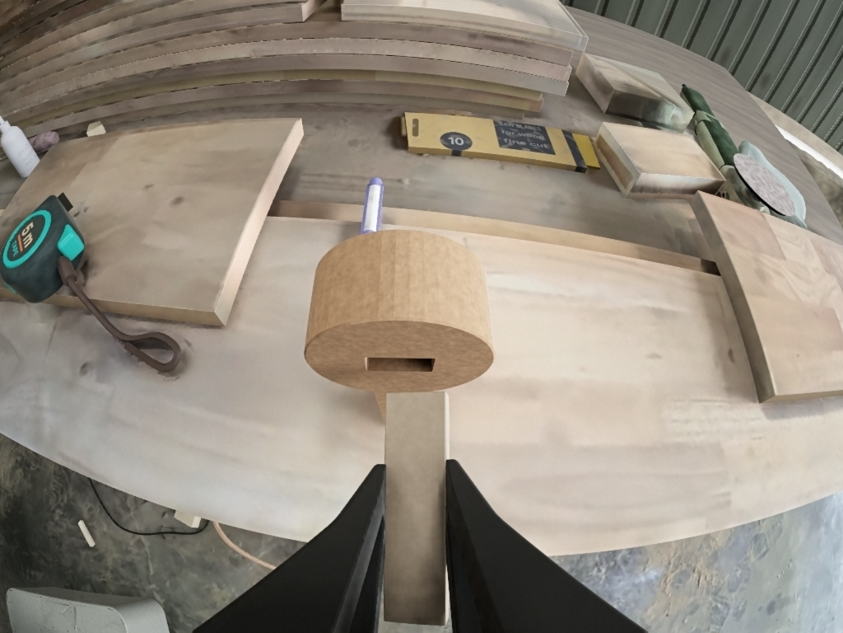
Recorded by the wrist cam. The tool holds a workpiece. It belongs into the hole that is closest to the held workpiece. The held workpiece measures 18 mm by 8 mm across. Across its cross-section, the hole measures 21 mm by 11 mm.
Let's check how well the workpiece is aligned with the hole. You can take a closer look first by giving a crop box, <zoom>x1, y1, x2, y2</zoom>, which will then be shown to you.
<zoom>240, 263, 610, 633</zoom>
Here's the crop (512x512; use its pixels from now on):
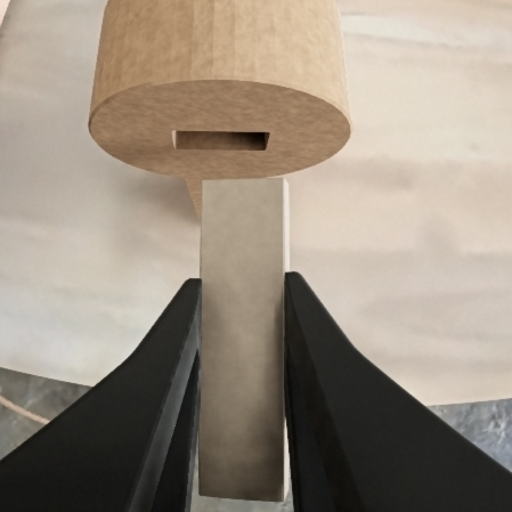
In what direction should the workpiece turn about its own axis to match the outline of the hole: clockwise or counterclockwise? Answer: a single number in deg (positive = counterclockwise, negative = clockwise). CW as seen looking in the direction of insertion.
-14
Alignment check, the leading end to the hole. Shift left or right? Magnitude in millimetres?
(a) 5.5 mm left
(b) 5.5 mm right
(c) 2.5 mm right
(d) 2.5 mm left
a
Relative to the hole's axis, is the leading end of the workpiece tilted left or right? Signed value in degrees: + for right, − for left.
1
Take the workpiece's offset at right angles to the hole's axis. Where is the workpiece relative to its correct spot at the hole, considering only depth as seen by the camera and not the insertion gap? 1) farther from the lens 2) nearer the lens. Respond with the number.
1
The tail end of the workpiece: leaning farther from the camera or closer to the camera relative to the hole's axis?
farther
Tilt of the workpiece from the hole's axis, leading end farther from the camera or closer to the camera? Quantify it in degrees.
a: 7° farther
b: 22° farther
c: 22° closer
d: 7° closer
d
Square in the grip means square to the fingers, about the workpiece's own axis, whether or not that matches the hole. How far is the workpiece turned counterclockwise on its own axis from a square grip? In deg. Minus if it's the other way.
11
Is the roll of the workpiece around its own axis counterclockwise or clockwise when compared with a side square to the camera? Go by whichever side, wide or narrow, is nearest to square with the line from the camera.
counterclockwise
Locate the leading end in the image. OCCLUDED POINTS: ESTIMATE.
[245, 181]
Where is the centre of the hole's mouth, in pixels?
[220, 141]
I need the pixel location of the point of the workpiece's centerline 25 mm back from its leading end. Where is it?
[245, 296]
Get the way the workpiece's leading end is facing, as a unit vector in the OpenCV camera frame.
[0.00, -0.93, 0.37]
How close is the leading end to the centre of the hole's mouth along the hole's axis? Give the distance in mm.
8.8 mm
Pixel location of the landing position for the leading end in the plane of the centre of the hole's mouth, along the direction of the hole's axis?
[245, 144]
